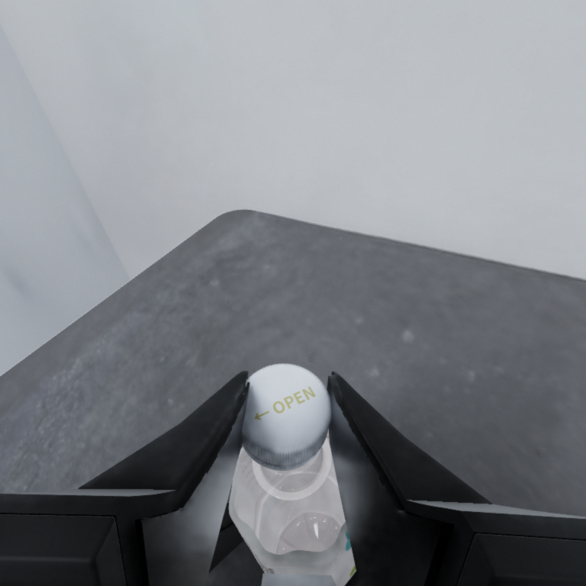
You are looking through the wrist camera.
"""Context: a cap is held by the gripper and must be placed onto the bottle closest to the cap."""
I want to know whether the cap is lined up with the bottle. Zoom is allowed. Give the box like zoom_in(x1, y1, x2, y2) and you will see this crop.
zoom_in(190, 320, 370, 500)
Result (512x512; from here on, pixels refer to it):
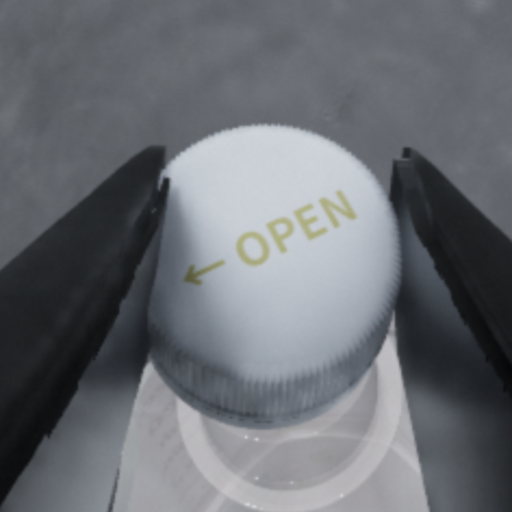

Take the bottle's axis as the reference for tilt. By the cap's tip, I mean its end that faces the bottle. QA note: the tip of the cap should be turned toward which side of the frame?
Right

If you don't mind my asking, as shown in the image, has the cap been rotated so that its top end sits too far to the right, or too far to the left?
Its top end sits 8° too far to the right.

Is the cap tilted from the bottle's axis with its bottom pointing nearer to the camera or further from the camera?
Further

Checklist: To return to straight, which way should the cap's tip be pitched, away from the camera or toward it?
The tip should be pitched 6° toward the camera.

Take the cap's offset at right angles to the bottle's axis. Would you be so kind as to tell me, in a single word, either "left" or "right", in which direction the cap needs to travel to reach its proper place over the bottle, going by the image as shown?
right

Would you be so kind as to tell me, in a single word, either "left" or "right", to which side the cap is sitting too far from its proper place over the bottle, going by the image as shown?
left

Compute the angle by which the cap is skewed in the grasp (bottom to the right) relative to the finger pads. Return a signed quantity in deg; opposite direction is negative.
-1
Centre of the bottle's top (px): (279, 341)
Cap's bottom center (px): (263, 295)
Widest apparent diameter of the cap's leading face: 251 px
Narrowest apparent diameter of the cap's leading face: 246 px
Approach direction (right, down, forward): [0.10, 0.74, 0.66]
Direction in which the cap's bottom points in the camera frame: [-0.06, 0.69, 0.72]
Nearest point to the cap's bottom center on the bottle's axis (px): (268, 293)
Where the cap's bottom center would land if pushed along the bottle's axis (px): (274, 343)
